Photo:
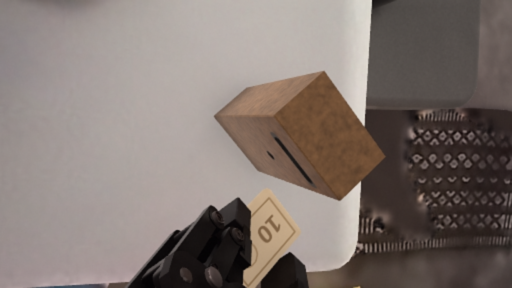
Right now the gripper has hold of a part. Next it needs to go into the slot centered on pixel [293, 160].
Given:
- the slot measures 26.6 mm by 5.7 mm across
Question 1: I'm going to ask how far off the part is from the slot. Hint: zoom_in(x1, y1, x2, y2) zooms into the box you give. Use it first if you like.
zoom_in(190, 60, 390, 260)
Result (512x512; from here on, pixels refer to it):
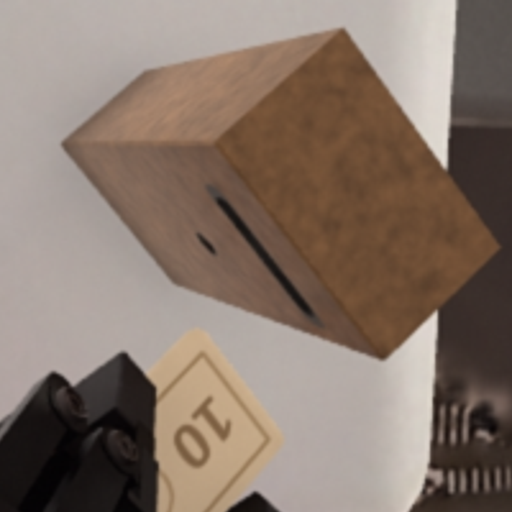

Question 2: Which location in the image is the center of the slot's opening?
(265, 258)

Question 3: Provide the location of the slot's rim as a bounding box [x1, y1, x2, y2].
[217, 197, 314, 317]

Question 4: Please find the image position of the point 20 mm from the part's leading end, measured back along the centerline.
(165, 466)

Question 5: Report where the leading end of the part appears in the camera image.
(241, 382)

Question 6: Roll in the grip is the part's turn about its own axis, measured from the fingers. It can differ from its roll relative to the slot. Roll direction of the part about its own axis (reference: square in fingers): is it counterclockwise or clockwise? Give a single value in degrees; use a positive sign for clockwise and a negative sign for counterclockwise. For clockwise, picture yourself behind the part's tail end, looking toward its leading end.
-2

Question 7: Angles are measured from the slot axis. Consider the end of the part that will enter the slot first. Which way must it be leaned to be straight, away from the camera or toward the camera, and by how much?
Toward the camera, 16°

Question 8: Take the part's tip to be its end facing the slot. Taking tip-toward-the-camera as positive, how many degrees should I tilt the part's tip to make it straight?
16 degrees

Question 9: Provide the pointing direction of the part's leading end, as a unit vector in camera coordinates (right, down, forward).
[0.64, -0.60, 0.47]

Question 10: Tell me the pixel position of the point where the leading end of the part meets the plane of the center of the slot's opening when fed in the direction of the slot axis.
(308, 318)

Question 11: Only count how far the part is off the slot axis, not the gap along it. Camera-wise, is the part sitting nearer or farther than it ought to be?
farther

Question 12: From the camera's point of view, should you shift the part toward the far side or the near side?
The near side

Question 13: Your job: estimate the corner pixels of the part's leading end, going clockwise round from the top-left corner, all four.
(189, 325), (204, 323), (292, 439), (275, 438)
